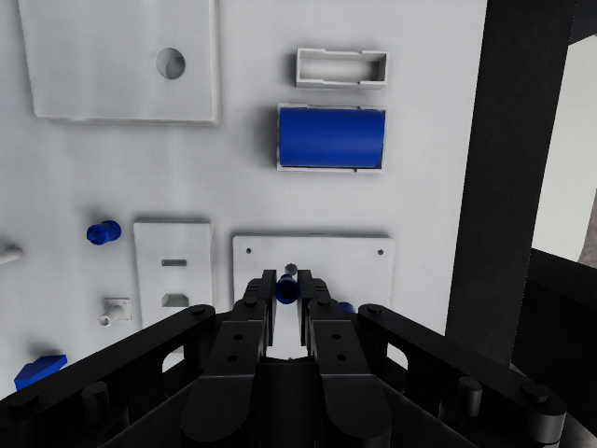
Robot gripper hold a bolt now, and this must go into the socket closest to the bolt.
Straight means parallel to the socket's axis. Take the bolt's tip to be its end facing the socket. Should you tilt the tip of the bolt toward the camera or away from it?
toward

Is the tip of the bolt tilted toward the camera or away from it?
away

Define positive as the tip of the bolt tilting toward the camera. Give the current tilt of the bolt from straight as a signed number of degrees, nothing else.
-10

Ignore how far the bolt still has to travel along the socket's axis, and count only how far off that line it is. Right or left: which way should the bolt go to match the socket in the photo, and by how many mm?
Right, 3 mm

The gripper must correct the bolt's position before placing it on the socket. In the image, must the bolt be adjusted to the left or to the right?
To the right

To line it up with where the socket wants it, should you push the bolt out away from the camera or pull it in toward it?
Push out
